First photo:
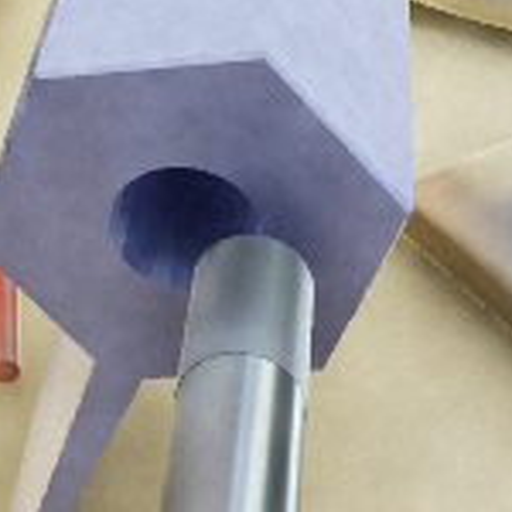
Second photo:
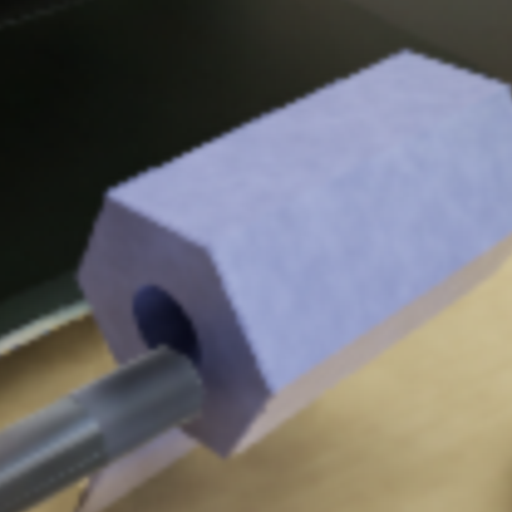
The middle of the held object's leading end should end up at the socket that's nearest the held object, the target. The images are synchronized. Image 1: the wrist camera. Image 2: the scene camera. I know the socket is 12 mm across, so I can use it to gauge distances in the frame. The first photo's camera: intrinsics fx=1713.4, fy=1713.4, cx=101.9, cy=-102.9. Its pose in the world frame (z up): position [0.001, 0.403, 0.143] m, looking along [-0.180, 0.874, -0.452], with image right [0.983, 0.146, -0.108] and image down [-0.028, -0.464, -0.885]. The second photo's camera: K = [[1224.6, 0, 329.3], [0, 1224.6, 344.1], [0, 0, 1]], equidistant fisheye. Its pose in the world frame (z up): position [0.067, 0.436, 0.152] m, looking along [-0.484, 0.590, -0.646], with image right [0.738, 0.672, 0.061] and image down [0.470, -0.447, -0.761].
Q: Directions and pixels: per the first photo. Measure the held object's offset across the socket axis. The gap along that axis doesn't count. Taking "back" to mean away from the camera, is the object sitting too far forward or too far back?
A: too far back
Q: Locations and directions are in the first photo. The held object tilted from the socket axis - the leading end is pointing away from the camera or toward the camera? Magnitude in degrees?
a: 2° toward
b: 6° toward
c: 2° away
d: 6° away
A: d
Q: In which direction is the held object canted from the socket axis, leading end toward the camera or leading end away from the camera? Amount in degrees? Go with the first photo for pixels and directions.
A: 6° away
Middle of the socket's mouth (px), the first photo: [184, 229]
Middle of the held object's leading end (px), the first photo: [253, 277]
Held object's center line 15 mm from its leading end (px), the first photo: [240, 404]
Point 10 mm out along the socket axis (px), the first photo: [170, 316]
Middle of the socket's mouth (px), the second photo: [166, 330]
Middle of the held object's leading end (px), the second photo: [181, 379]
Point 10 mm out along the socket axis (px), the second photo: [100, 369]
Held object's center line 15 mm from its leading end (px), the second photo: [82, 434]
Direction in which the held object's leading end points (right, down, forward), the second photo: [0.65, -0.38, 0.66]
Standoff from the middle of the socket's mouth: 2 mm
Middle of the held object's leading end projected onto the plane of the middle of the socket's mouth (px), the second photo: [197, 369]
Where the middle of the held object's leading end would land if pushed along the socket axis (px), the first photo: [255, 257]
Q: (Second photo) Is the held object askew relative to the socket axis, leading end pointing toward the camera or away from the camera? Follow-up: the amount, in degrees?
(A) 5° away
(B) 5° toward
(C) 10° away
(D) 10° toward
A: A
